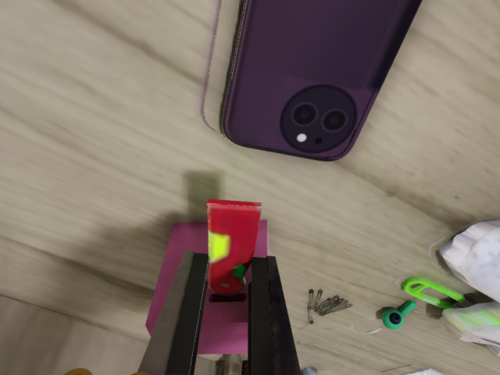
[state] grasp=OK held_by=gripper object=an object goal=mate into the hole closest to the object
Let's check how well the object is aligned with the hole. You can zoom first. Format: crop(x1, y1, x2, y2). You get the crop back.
crop(140, 160, 320, 340)
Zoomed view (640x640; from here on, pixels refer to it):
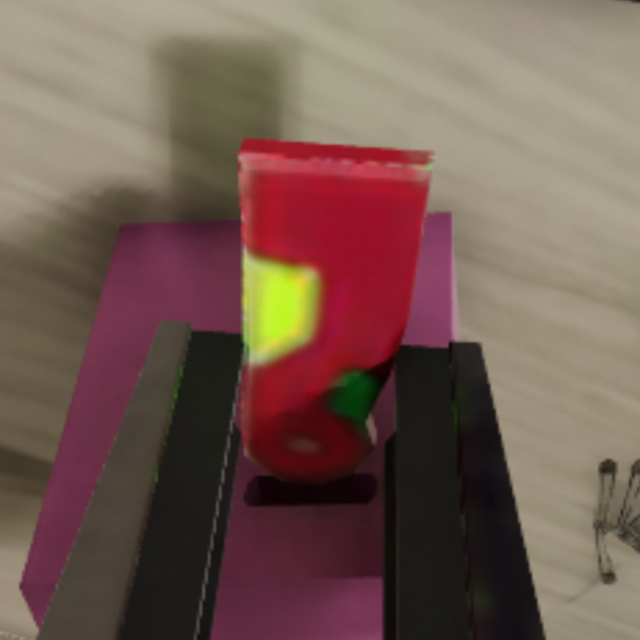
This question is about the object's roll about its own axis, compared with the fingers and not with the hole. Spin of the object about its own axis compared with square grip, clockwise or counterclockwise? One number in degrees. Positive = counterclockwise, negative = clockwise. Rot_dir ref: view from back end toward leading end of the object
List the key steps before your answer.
Across its leading end, its midline runs from (275,473) to (335,475)
Square in the fingers, that would run from (275,472) to (335,476)
So it's rolled about 2° counterclockwise
Answer: 2
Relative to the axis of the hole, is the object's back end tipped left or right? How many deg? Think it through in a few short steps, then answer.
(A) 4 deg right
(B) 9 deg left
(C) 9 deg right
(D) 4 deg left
Leading end at (305,474)
50 mm back along its center line: (323,268)
If it were straight, that would be at (260,247)
The difference has a component of 57.2 px right
At about 7.57 px/mm, that's 57.2 / 7.57 = 7.6 mm
Its back end leans asin(7.6 / 50) = 9° that way, so its leading end points left
Answer: C
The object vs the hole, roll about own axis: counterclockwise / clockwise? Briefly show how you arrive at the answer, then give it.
Across its leading end, its midline runs from (275,473) to (335,475)
Matched to the hole, that would run from (275,471) to (335,476)
So it's rolled about 2° counterclockwise
Answer: Counterclockwise
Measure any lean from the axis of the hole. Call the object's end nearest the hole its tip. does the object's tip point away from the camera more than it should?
yes
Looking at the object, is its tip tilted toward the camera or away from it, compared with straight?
away
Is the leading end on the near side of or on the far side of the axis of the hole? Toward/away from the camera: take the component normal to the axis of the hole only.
Near side
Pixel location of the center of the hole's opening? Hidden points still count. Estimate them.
(310,489)
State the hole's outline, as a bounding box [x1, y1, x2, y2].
[243, 473, 378, 506]
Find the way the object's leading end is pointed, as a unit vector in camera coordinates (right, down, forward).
[-0.09, 0.74, 0.67]
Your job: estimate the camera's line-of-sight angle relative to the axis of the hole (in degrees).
36 deg
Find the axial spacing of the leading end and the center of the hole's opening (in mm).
6.4 mm
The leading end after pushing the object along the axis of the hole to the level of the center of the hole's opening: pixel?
(310,498)
